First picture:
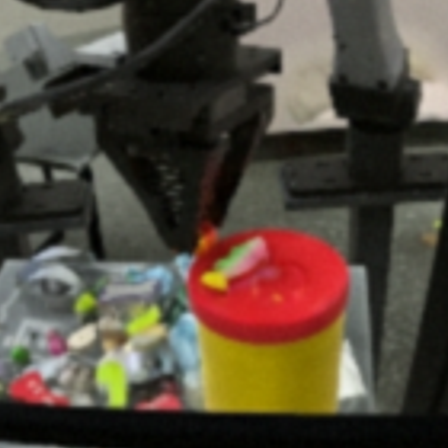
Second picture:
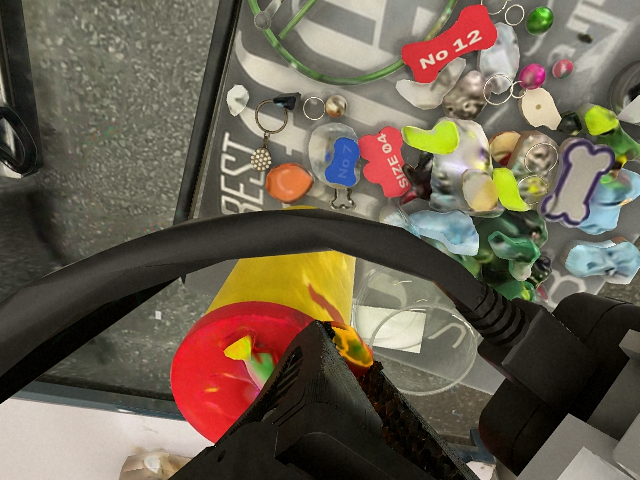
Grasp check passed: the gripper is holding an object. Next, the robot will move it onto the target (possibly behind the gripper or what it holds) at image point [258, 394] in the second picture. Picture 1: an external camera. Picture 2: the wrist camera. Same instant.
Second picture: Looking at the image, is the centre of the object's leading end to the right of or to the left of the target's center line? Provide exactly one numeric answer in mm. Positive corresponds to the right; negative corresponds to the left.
30.2
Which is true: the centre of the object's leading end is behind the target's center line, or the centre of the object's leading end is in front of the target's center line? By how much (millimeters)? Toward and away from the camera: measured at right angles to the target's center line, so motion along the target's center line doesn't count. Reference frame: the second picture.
38.9 mm in front
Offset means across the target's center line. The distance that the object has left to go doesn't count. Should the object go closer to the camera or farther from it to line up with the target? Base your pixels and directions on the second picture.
Farther
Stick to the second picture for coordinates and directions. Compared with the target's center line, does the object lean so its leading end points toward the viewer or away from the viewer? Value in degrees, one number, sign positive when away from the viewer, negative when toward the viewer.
-0.4
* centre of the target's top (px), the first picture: (268, 272)
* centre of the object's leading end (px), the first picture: (194, 240)
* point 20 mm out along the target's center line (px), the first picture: (267, 241)
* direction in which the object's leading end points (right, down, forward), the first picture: [0.05, 0.82, 0.57]
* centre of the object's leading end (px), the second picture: (336, 347)
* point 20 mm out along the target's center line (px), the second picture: (248, 428)
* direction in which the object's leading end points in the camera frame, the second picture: [0.09, -0.40, 0.91]
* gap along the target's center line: 3.8 mm
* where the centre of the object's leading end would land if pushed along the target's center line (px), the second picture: (337, 342)
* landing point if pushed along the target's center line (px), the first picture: (194, 246)
